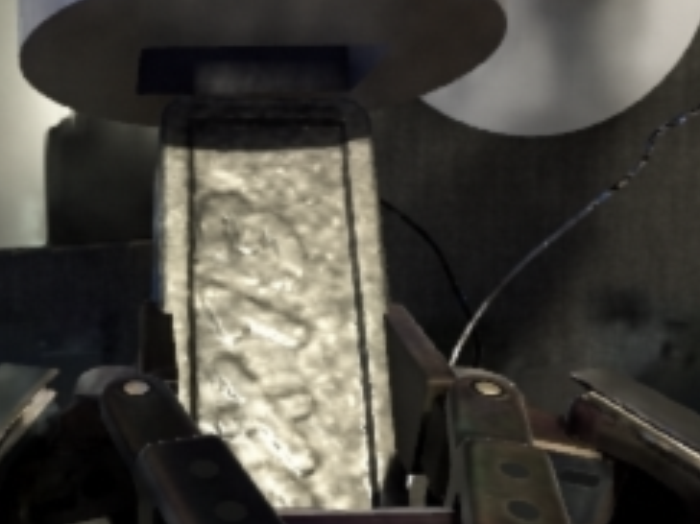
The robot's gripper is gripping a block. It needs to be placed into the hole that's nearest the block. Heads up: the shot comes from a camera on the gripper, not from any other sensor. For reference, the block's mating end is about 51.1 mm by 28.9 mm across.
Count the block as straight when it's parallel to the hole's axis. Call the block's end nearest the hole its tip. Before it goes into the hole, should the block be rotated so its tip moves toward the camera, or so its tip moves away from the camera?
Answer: It should be rotated so its tip moves toward the camera.
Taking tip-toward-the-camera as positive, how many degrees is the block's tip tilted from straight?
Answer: -19 degrees
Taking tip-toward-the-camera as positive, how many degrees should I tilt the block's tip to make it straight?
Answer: 19 degrees
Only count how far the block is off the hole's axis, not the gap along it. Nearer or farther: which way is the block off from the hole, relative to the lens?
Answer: Farther
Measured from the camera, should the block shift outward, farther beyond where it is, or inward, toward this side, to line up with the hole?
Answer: Inward
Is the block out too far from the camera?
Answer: Yes
